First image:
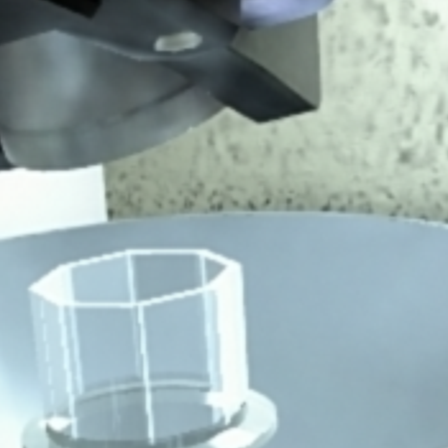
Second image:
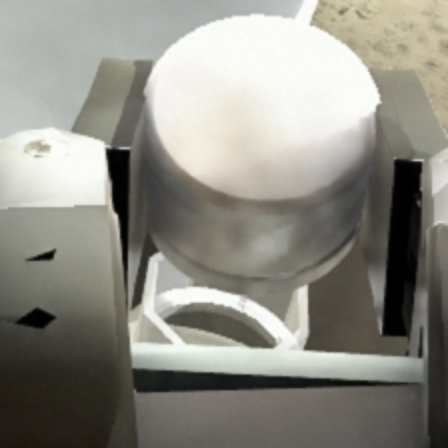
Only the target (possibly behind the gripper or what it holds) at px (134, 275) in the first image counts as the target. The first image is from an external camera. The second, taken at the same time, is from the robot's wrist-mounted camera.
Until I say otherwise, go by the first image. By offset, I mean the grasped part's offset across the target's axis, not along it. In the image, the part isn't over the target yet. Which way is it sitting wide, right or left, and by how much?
Right, 0.9 mm

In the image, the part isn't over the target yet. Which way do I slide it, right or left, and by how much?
Left, 0.9 mm

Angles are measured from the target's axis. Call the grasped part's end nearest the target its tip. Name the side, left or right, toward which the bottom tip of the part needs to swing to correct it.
left

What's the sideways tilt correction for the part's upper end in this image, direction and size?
Right, 12°

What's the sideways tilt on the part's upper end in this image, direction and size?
Left, 12°

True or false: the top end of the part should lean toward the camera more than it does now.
False

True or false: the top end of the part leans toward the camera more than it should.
True

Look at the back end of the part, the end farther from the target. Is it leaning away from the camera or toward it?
Toward it

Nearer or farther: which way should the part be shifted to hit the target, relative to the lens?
Nearer
